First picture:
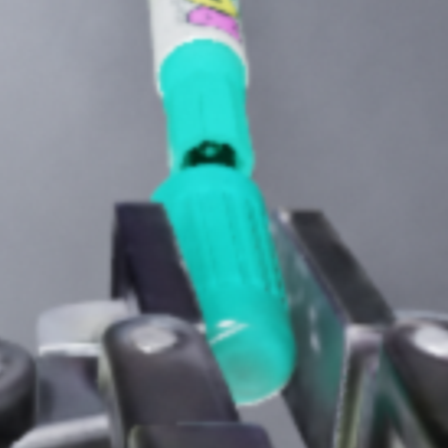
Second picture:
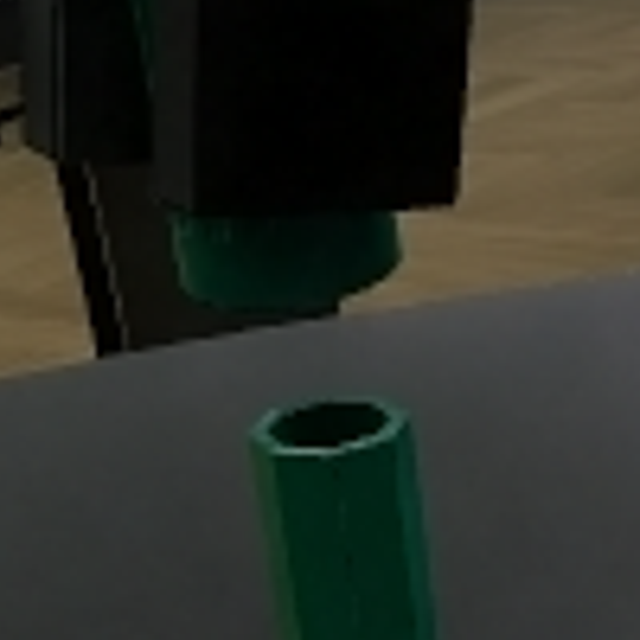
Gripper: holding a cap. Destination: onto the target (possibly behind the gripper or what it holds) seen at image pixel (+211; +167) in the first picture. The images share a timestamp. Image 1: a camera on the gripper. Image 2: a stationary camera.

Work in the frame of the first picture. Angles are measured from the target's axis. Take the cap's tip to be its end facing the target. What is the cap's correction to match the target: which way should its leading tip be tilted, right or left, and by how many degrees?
Right, 4 degrees
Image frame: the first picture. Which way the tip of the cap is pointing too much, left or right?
It points too much to the left.
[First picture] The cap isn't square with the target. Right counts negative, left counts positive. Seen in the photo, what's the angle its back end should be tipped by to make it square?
4°
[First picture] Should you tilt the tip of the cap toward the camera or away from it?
away
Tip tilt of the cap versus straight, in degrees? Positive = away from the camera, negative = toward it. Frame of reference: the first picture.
-3°
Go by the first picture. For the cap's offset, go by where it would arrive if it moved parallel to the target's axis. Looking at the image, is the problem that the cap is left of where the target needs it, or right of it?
It's left of it.
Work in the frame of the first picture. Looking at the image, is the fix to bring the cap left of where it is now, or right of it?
The fix is to bring it right.
